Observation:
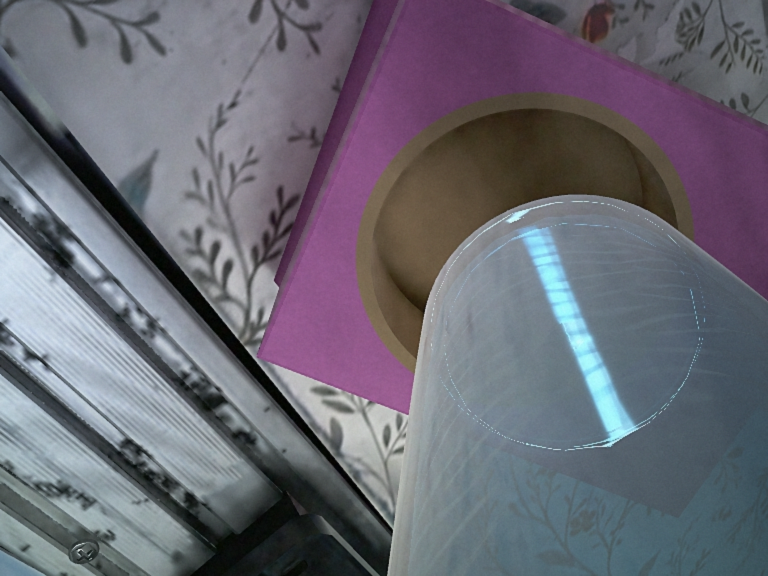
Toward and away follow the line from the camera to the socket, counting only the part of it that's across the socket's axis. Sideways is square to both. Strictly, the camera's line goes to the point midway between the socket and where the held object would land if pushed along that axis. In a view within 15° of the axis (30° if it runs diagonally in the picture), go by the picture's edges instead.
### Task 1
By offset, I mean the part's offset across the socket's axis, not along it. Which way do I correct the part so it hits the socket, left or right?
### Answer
left
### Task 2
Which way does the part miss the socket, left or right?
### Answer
right
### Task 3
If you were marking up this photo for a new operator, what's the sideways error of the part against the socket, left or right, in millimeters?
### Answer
Right, 3 mm
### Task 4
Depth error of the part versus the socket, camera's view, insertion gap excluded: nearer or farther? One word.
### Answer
farther
